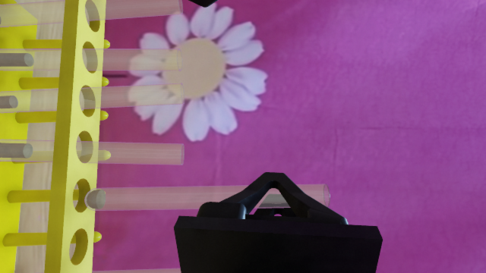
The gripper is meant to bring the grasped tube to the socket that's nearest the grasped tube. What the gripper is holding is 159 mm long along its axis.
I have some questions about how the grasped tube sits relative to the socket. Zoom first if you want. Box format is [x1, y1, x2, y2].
[60, 140, 170, 250]
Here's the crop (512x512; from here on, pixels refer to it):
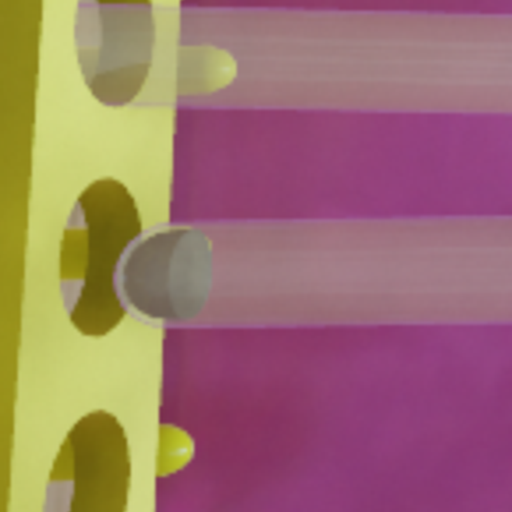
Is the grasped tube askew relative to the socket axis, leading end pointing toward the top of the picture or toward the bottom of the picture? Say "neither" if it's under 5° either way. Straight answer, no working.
neither
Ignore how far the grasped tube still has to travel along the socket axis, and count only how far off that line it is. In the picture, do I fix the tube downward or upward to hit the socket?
Fix it upward in the picture.
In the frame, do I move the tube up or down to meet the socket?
up
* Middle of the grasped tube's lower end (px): (121, 275)
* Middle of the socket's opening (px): (102, 256)
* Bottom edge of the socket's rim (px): (97, 337)
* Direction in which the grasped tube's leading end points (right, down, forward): [-1.00, 0.02, 0.02]
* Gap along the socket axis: 0.0020 m
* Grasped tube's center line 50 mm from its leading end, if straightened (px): (472, 265)
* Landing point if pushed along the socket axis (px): (107, 275)
